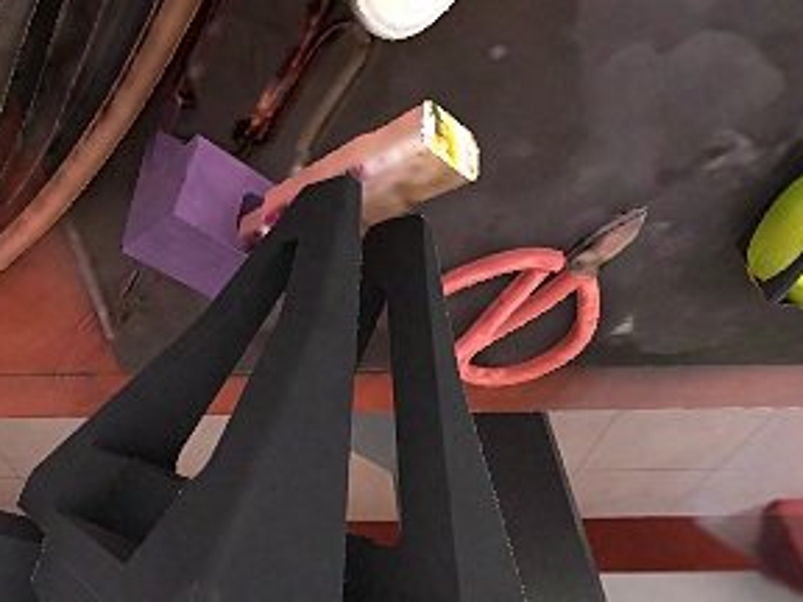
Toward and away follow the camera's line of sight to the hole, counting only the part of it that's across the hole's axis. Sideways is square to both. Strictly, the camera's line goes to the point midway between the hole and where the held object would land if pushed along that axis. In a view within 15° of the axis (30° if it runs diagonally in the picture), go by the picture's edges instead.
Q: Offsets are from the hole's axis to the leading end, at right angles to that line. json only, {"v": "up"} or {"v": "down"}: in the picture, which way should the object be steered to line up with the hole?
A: {"v": "up"}

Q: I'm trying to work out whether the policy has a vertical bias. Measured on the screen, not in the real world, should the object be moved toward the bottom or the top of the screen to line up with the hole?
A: Top

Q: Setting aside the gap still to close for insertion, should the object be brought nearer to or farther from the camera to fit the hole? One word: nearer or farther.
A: farther
